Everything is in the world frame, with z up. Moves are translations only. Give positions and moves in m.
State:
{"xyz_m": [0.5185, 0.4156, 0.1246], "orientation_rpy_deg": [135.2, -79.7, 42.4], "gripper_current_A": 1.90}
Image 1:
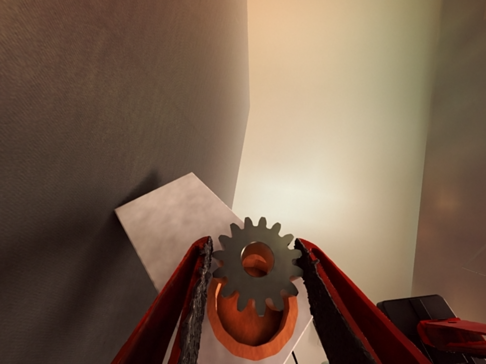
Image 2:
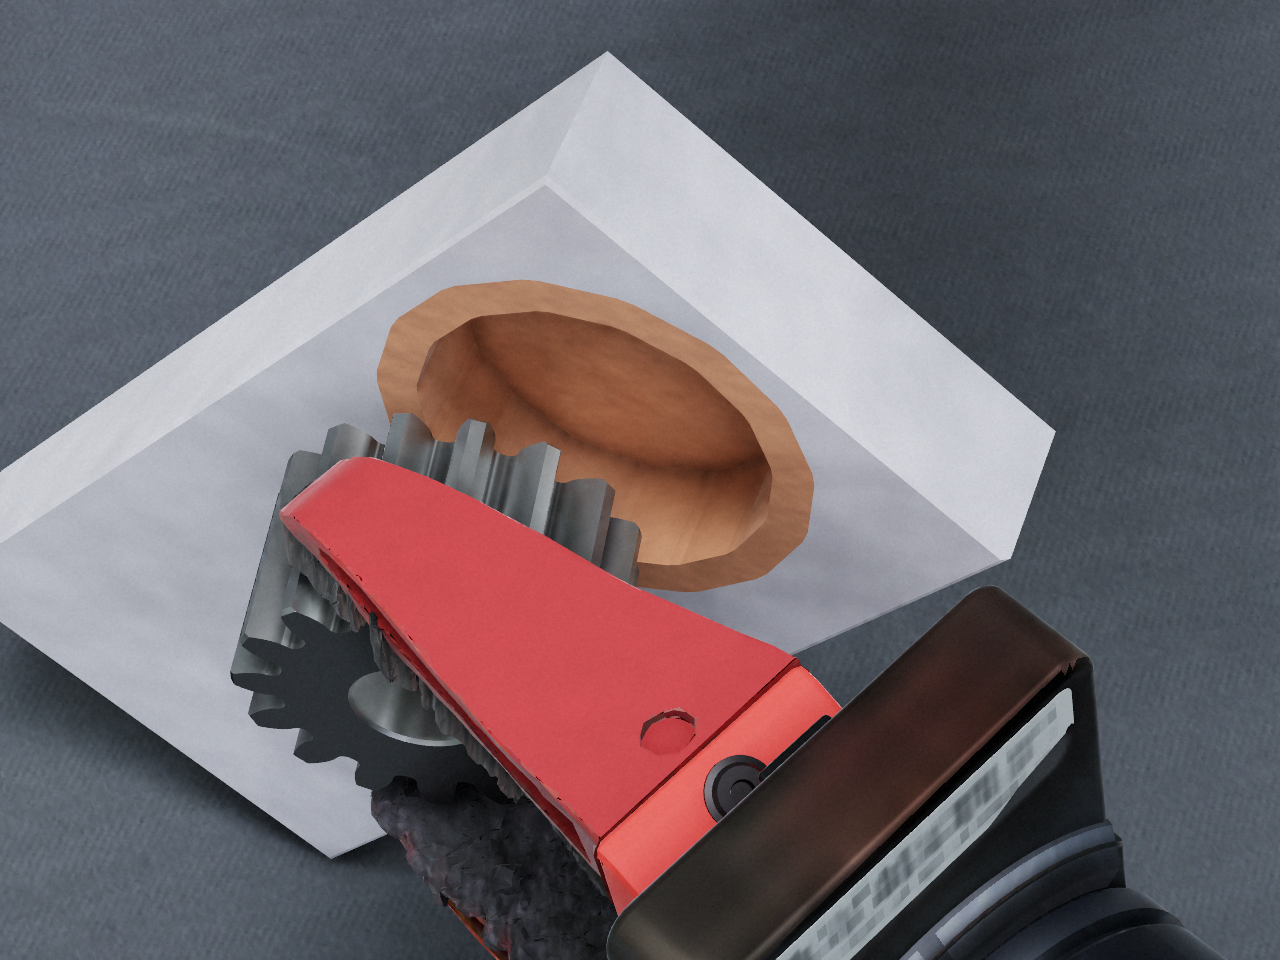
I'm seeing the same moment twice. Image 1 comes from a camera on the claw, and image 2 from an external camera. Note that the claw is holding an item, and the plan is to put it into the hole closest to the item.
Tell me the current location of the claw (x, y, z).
[0.5185, 0.4156, 0.1246]

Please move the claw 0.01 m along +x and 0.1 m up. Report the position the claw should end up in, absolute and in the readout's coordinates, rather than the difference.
[0.5285, 0.4156, 0.2246]
